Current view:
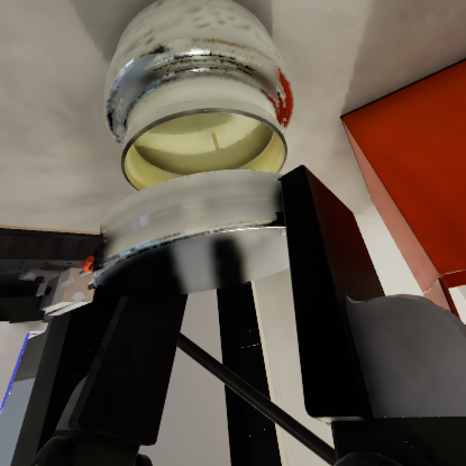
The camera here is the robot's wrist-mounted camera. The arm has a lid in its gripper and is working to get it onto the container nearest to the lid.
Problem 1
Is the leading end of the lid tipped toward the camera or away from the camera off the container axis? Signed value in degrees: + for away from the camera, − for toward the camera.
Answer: 0
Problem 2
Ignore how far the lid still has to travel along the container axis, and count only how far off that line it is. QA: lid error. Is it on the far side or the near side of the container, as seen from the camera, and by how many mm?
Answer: Far side, 2.4 mm
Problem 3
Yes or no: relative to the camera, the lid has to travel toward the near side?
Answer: Yes
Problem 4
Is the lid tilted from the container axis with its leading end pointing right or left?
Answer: left
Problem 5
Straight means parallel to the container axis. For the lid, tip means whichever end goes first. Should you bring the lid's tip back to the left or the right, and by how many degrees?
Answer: The right, 2°
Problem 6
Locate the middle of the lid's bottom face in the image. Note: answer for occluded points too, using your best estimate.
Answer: (212, 224)
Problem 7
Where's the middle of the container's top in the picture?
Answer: (208, 169)
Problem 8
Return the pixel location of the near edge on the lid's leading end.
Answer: (207, 169)
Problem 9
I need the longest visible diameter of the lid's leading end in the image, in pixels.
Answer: 211
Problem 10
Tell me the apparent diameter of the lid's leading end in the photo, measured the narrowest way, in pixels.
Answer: 83
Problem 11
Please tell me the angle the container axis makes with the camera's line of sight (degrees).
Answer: 57
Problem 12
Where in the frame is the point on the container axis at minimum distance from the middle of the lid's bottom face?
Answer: (213, 221)
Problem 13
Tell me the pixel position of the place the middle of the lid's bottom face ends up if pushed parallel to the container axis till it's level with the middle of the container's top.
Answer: (208, 173)
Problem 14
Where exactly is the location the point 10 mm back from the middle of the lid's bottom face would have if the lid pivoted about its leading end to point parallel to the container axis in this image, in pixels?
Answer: (215, 258)
